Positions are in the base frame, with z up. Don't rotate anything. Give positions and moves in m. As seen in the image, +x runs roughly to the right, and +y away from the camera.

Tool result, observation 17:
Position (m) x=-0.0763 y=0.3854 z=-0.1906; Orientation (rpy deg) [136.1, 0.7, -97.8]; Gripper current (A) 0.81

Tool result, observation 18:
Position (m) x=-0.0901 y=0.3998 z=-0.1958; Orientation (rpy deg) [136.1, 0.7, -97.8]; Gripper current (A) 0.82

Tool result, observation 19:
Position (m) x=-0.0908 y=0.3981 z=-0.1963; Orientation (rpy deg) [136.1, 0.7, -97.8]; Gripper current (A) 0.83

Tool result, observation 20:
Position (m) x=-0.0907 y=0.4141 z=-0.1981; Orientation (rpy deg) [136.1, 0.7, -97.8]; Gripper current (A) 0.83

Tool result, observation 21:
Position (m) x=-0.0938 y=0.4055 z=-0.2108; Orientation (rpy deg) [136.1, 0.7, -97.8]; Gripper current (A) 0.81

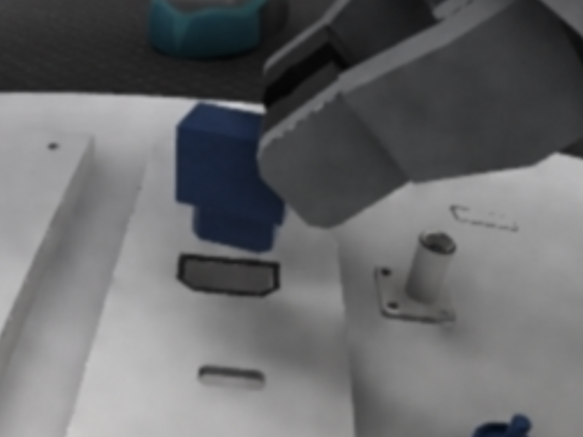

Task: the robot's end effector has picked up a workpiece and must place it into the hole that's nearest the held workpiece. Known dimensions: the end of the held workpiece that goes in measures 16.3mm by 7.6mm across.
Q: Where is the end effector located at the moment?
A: x=-0.0938 y=0.4055 z=-0.2108
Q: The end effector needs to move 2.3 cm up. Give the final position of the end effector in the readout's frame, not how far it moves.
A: x=-0.0938 y=0.4055 z=-0.1878
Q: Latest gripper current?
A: 0.81 A
